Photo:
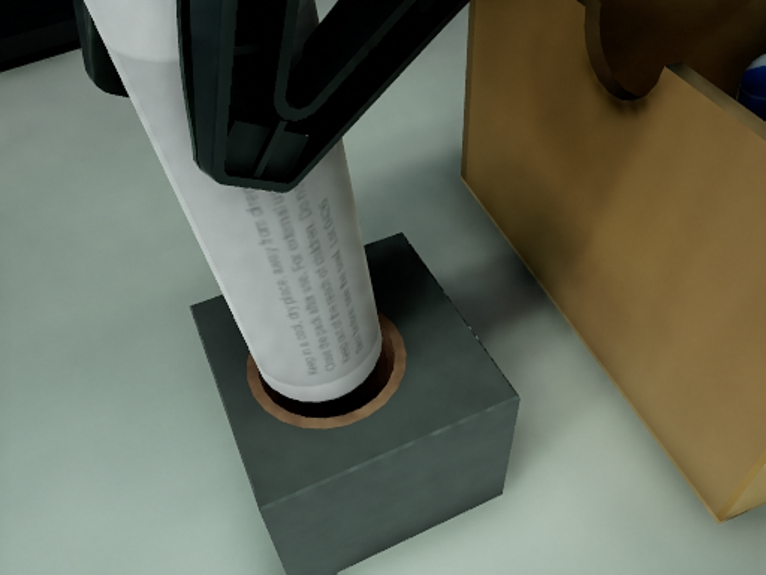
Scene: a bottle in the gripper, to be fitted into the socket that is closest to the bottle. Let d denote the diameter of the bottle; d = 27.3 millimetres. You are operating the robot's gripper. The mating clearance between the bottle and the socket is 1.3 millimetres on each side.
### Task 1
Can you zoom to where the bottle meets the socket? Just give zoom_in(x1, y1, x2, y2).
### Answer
zoom_in(90, 150, 450, 510)
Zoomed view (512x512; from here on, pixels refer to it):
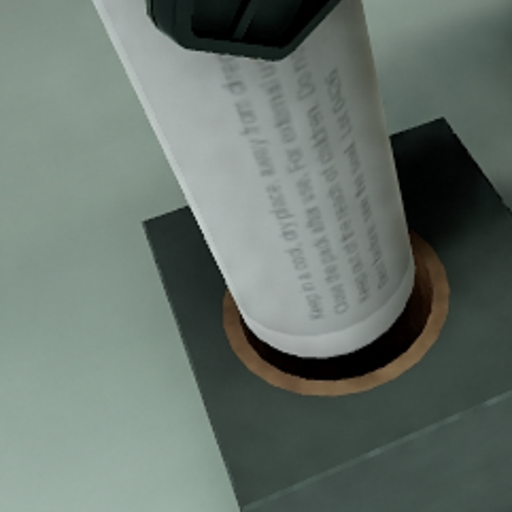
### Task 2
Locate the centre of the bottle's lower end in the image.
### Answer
[328, 286]
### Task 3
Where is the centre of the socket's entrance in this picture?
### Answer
[336, 296]
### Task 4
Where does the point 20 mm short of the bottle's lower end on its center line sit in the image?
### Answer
[301, 205]
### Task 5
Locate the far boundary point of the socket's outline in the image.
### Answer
[322, 224]
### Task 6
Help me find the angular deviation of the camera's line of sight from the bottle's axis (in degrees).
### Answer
36
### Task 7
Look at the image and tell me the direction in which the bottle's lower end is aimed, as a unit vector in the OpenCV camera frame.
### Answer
[0.11, 0.63, 0.77]
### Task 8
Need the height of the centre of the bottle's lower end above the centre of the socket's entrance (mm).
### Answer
1.2
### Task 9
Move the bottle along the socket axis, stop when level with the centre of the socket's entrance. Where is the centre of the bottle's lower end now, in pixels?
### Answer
[329, 290]
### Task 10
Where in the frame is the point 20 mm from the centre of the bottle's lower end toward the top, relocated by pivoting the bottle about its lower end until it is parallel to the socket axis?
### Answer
[312, 198]
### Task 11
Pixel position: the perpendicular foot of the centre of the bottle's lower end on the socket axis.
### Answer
[335, 291]
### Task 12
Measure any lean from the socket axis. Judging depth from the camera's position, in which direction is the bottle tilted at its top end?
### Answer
Toward the camera's position
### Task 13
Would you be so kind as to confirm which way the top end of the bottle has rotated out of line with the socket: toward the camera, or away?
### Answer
Toward
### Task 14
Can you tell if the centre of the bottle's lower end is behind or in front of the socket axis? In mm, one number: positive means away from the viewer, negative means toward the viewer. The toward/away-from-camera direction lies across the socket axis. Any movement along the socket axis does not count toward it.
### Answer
1.4
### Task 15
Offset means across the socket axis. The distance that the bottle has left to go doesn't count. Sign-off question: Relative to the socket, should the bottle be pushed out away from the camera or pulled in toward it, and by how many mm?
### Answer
In toward the camera, 1.4 mm
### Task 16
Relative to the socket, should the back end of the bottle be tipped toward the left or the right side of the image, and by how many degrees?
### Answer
Toward the right side, 4 degrees
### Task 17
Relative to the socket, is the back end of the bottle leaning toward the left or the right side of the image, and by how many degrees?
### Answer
Toward the left side, 4 degrees
